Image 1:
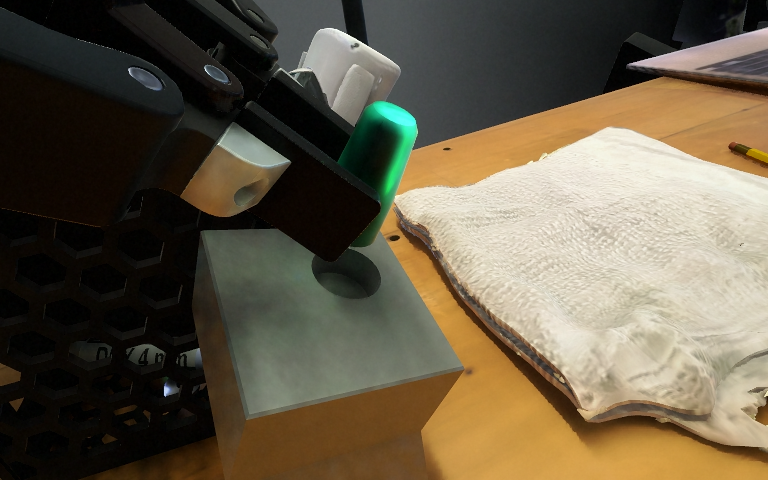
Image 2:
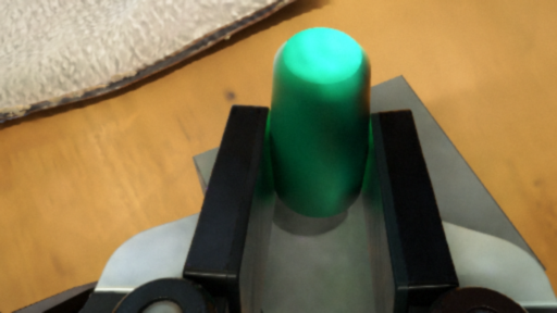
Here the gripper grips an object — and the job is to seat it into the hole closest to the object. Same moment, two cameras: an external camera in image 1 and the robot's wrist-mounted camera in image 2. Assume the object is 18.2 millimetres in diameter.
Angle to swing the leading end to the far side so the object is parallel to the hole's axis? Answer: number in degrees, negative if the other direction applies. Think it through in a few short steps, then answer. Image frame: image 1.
If it were straight, the object would be seen about 54° from end-on
It's seen about 56° from end-on
Its tail end leans 56 - 54 = 2° to the far side, so its leading end points to the near side
Final answer: 2
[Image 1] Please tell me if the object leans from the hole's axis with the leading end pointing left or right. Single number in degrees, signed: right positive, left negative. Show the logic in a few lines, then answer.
Leading end at (346, 225)
30 mm back along its center line: (390, 131)
If it were straight, that would be at (380, 128)
The difference has a component of 9.7 px right
At about 4.2 px/mm, that's 9.7 / 4.2 = 2.3 mm
Its tail end leans asin(2.3 / 30) = 4° that way, so its leading end points left
Final answer: -4
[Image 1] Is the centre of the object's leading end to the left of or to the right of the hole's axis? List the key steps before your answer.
Leading end at (346, 225), hole at (346, 271)
Gap along the axis ≈ 17.3 mm
Pushed straight in, it lands at (330, 269)
Its miss has a component of 15.8 px left
Scale that way ≈ 3.35 px/mm
Offset = 15.8 / 3.35 = 4.7 mm
Final answer: left
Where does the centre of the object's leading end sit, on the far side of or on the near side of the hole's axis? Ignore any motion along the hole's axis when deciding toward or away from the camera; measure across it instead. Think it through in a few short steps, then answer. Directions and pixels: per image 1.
Image 1: leading end at (346, 225), hole at (346, 271)
Image 2: leading end at (317, 177), hole at (306, 191)
Let g be the gap along the axis, d the offset away from image 1's camera, and s the offset to the right in image 1
s ≈ -4.7 mm
In image 1 it looks 11.9 mm out along the axis: 0.76 g + 0.65 d + 0.01 s = 11.9
In image 2 it looks 1.6 mm across the axis (right is positive): -1.0 d + 0.01 s = 1.6
Solving: g = 17.1 mm, d = -1.6 mm
Final answer: near side
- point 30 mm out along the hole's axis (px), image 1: (377, 190)
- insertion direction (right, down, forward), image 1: [-0.32, 0.75, 0.58]
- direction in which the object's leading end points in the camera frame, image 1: [-0.39, 0.73, 0.56]
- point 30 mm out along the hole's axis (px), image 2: (316, 121)
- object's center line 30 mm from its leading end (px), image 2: (330, 71)
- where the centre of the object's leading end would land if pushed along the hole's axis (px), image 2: (311, 211)
